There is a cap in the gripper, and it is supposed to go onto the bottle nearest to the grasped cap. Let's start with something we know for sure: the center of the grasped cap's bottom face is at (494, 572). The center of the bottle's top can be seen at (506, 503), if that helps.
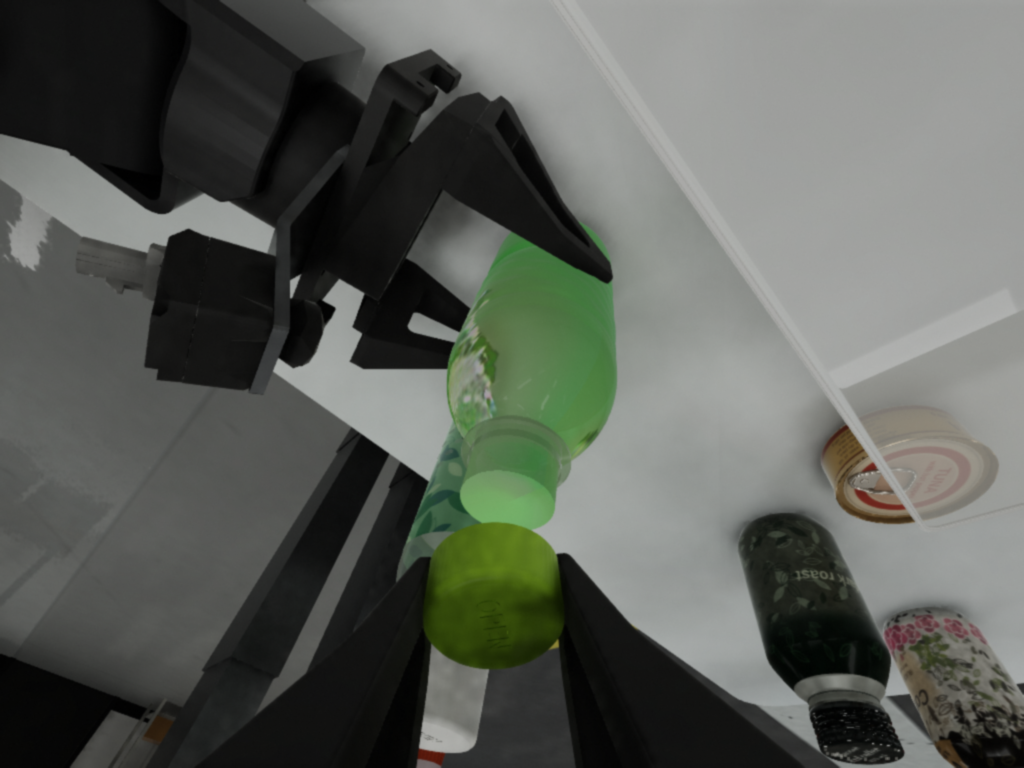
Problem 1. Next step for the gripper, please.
Tilt the cap's rear end 8° left and 14° away from the camera, pivoting on its leading end. Then slide it straight on.

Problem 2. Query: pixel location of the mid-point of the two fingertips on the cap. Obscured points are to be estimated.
(494, 576)

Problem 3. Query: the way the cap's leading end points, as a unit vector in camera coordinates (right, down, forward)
[-0.03, -0.42, 0.91]

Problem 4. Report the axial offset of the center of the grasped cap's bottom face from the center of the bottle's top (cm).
1.95

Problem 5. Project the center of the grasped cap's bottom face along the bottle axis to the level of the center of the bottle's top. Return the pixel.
(507, 504)

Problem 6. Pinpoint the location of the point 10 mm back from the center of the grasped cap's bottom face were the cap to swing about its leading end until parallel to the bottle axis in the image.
(486, 616)

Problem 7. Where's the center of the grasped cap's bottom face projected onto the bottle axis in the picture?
(493, 571)
